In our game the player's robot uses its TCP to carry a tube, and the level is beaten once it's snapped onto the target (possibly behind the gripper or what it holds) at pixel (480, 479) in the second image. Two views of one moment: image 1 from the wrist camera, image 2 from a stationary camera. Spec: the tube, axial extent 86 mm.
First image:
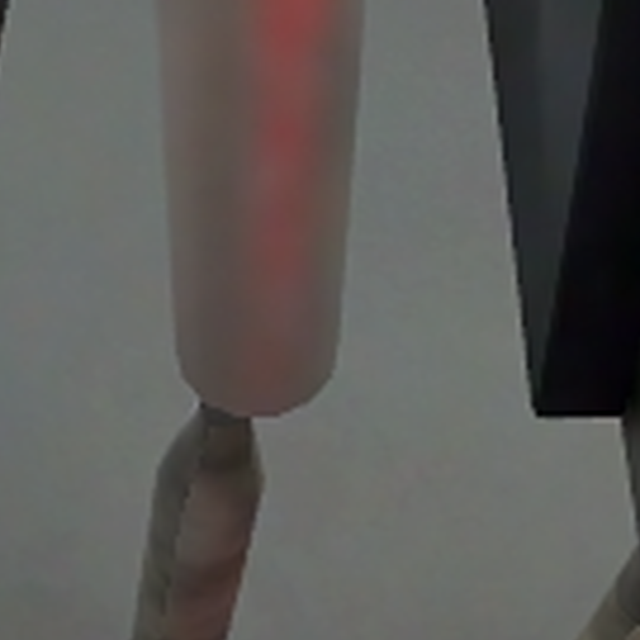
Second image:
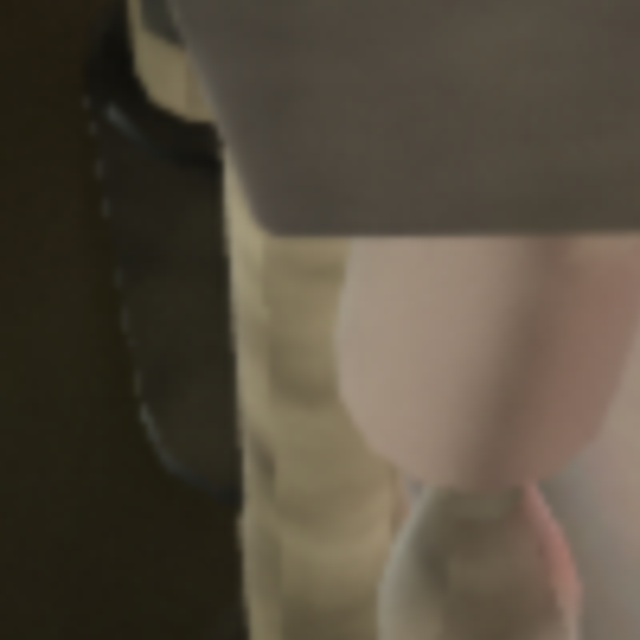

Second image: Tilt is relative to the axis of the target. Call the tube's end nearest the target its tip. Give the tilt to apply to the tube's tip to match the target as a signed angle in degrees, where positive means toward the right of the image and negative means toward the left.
+5°
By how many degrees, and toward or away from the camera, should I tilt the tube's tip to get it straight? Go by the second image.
6 degrees, toward the camera.
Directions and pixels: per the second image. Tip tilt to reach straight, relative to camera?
6° toward the camera.
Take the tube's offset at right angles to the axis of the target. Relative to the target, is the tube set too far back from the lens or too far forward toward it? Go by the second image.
Too far back from the lens, 1.5 mm.
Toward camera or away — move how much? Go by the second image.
1.5 mm toward the camera.
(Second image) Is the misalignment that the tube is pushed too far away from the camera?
Yes
